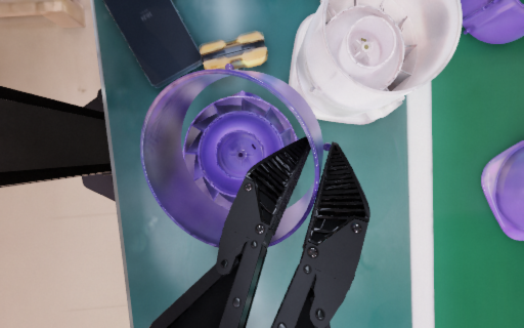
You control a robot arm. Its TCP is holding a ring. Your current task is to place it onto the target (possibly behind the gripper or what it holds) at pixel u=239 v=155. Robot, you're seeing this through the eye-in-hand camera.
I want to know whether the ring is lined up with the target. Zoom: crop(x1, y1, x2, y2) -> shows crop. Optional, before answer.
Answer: crop(150, 0, 430, 280)
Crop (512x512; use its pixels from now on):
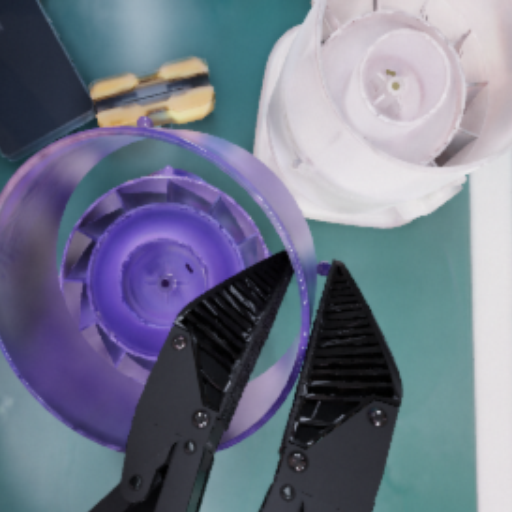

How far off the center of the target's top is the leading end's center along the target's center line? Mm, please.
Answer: Can't tell exactly when looking along the axis: probably 21 to 42 mm. A side view would help.
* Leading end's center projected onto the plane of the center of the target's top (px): (177, 279)

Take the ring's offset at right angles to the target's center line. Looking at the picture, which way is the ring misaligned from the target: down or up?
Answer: Up

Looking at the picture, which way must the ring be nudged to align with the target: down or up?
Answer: Down
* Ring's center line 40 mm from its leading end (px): (140, 308)
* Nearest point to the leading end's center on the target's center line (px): (158, 284)

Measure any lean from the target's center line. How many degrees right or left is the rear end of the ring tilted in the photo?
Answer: 15° left.

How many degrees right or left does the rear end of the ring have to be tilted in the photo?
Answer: 15° right.

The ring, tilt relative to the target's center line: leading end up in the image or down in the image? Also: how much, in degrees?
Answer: Up, 15°
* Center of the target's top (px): (164, 283)
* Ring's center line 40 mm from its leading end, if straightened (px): (167, 280)
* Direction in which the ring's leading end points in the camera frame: [0.23, -0.31, 0.92]
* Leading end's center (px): (174, 279)
